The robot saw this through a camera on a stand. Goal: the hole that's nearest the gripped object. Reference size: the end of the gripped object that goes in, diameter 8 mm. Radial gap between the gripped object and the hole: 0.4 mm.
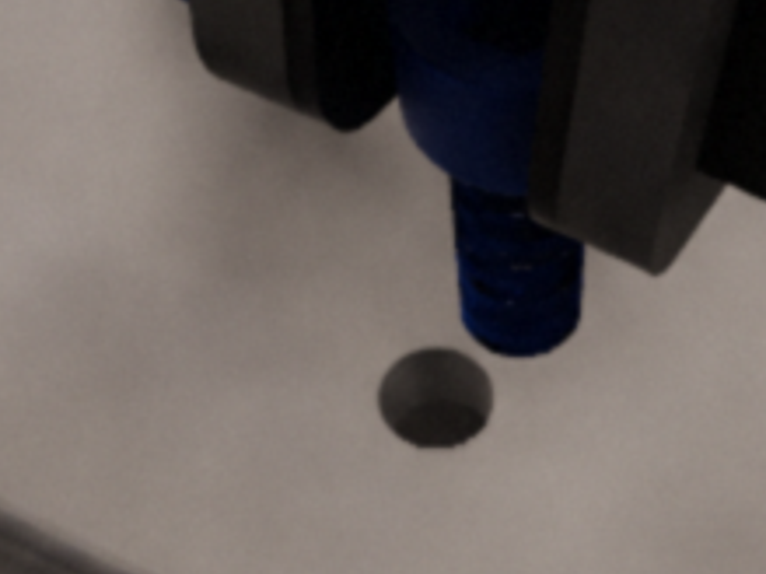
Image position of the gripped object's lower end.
(521, 309)
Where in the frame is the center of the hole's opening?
(436, 397)
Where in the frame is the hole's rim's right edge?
(493, 394)
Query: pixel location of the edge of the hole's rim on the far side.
(434, 348)
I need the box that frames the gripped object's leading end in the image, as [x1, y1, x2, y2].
[460, 260, 581, 360]
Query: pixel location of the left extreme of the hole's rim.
(379, 400)
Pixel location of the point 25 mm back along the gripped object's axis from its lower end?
(518, 43)
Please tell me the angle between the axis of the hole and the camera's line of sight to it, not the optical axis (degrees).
26.8 degrees
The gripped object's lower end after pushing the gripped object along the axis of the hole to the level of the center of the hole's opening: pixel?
(521, 434)
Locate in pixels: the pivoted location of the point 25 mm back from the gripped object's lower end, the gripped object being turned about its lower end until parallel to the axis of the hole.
(521, 62)
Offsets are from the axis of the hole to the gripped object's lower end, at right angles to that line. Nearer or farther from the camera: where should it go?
farther
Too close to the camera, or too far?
Too close.
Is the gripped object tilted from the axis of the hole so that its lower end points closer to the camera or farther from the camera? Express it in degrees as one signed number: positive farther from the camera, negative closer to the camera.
-2.8
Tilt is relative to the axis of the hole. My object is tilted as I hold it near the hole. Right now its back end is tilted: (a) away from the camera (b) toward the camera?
a
